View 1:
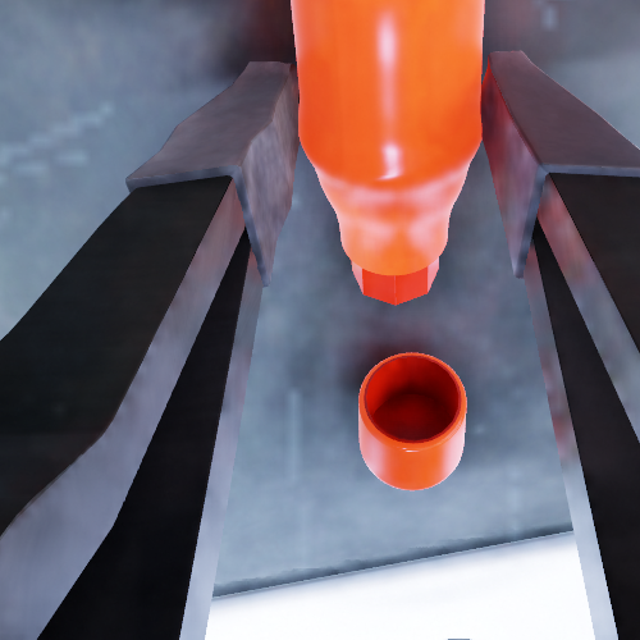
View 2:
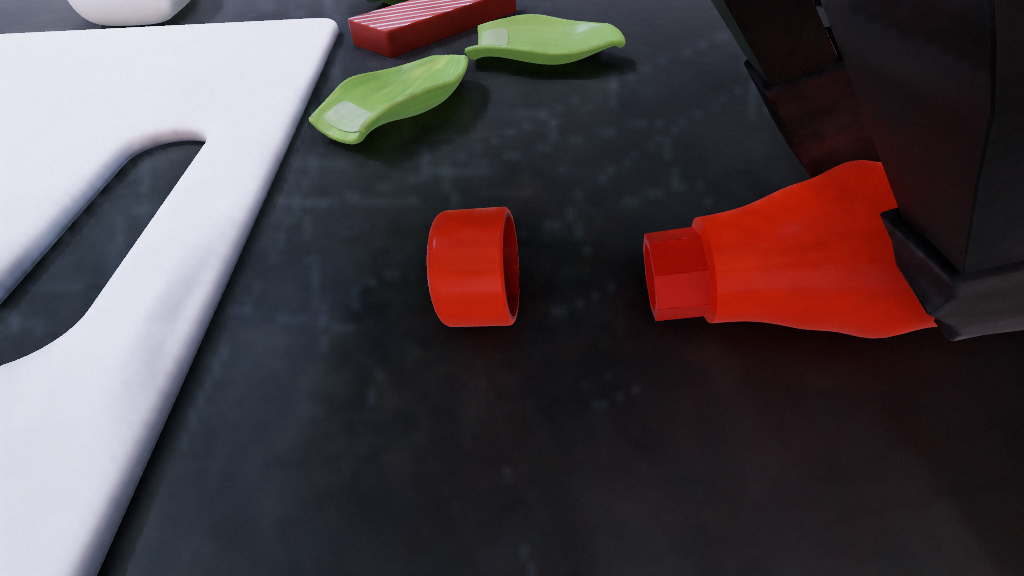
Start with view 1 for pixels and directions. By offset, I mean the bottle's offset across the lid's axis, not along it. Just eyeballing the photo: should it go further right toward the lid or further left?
It should go further right.

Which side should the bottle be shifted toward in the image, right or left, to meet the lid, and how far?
Right, 3.6 mm

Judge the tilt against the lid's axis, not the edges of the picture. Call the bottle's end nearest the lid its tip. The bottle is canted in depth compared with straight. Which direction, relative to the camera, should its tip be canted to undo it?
Toward the camera

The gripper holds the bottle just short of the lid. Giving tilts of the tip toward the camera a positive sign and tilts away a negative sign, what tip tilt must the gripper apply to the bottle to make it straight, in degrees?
+6°

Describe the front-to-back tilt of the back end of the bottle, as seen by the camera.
Leaning toward the camera

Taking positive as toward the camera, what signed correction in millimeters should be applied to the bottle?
+7.2 mm
